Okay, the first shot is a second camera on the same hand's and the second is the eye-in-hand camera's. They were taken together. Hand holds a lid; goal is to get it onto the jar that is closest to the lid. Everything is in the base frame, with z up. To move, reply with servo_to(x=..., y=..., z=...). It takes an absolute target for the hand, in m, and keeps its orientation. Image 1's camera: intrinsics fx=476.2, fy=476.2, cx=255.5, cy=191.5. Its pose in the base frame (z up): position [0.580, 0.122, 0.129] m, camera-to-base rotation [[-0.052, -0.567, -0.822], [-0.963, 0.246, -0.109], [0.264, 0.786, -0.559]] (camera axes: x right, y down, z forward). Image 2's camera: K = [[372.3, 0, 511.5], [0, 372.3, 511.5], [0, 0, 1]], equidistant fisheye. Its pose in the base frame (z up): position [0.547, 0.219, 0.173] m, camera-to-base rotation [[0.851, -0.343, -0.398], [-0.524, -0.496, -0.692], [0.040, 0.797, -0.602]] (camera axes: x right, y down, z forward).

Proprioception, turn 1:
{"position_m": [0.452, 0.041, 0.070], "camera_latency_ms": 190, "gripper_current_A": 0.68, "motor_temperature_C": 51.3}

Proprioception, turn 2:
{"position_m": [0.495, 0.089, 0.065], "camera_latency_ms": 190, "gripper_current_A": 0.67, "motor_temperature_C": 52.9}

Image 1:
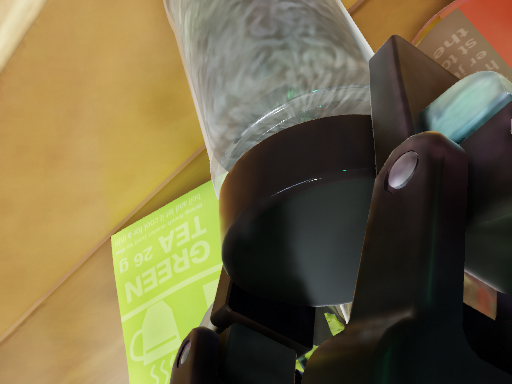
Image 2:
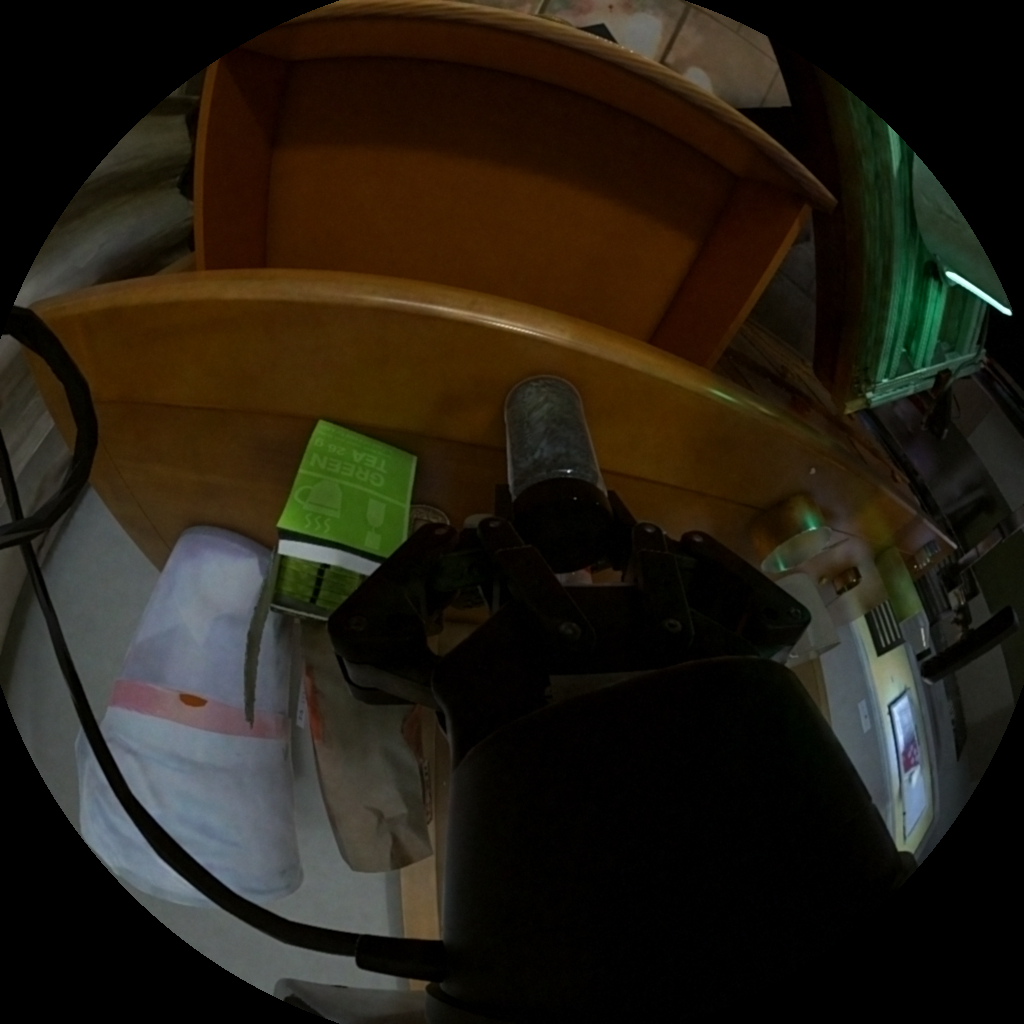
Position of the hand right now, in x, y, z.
[0.495, 0.089, 0.065]
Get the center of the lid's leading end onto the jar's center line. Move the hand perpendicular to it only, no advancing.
servo_to(x=0.495, y=0.089, z=0.065)
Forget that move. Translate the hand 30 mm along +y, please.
servo_to(x=0.495, y=0.119, z=0.065)
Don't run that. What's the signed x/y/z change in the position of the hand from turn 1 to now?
[0.043, 0.048, -0.005]
